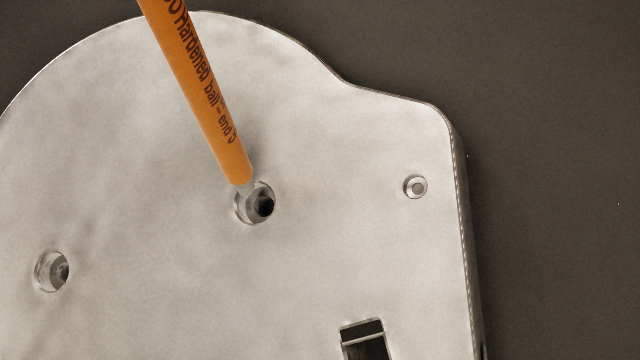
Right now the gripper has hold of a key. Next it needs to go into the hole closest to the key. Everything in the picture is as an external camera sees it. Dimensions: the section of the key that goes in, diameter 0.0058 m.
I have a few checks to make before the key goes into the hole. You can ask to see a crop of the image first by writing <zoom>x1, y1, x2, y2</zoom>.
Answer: <zoom>150, 120, 290, 260</zoom>
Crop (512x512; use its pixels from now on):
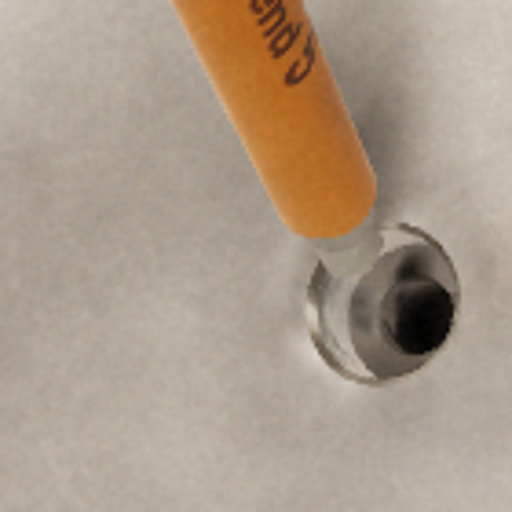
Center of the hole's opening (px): (382, 303)
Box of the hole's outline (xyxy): [313, 229, 453, 378]
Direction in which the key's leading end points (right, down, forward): [0.09, 0.41, 0.91]
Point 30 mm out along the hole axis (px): (205, 241)
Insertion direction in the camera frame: [0.32, 0.17, 0.93]
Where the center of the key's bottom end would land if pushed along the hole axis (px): (370, 260)

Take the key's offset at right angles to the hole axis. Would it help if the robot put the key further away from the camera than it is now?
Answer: No

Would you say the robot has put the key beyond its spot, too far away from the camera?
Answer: Yes

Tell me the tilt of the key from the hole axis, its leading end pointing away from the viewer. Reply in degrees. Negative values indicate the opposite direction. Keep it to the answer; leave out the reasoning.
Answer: 7

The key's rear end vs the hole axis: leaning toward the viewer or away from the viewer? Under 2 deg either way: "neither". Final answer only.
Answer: Toward

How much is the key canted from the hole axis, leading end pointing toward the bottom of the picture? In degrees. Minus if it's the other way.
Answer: 18

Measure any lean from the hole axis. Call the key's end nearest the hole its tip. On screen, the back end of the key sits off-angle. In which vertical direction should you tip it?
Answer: Down
